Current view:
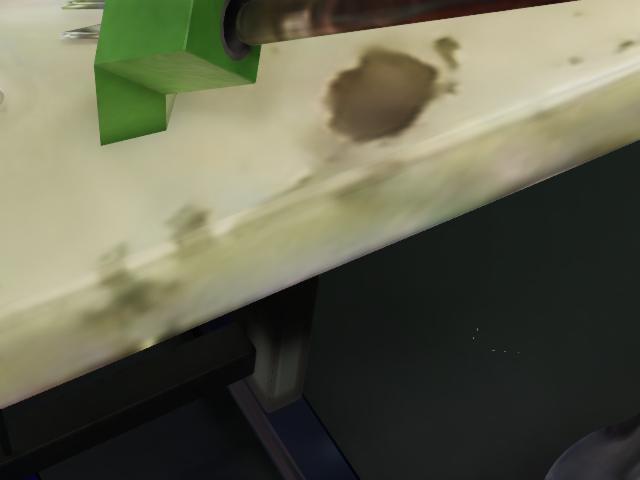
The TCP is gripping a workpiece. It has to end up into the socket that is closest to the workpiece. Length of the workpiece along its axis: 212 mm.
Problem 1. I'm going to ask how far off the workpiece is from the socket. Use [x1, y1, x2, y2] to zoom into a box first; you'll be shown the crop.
[170, 0, 370, 200]
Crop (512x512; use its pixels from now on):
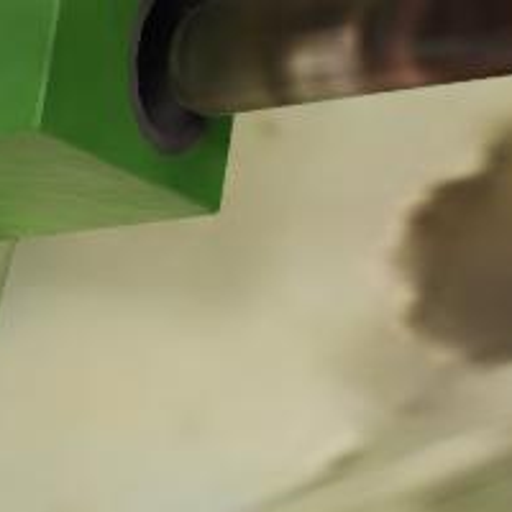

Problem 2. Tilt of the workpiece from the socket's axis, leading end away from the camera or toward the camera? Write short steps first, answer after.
Leading end at [189, 58]
30 mm back along its center line: [397, 25]
If it were straight, that would be at [418, 18]
The difference has a component of 21.1 px toward the camera
At about 6.76 px/mm, that's 21.1 / 6.76 = 3.1 mm
Its rear end leans asin(3.1 / 30) = 6° that way, so its leading end points away from the camera
Final answer: away

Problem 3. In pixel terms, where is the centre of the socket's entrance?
[174, 62]

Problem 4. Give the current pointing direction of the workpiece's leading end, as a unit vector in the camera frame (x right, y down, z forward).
[-0.69, -0.04, 0.72]

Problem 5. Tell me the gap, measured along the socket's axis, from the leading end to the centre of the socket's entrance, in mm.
2.2

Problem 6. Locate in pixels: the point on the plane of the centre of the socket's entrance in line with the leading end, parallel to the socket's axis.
[173, 61]
